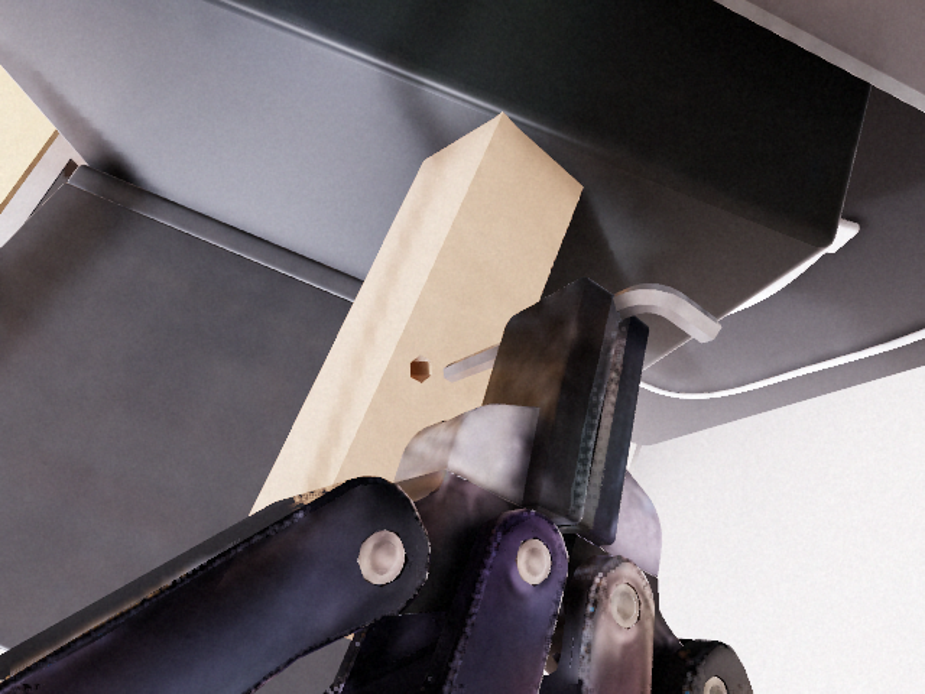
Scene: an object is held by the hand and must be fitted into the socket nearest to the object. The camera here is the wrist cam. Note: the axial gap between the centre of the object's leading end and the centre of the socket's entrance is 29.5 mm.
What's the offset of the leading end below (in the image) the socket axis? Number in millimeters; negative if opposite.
1.2
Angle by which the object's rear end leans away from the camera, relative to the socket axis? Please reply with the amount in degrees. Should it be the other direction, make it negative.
-1
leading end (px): [450, 373]
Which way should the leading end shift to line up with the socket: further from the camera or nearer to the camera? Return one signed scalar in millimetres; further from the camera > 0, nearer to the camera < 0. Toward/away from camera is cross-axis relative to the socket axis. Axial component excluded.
8.8
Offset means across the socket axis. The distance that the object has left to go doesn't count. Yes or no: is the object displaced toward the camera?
Yes
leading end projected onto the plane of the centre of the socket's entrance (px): [392, 373]
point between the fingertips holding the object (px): [576, 317]
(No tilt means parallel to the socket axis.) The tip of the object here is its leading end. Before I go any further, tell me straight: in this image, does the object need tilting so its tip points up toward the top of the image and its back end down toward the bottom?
Yes
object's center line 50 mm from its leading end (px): [607, 311]
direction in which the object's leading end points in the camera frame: [-0.52, 0.23, 0.82]
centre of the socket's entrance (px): [421, 368]
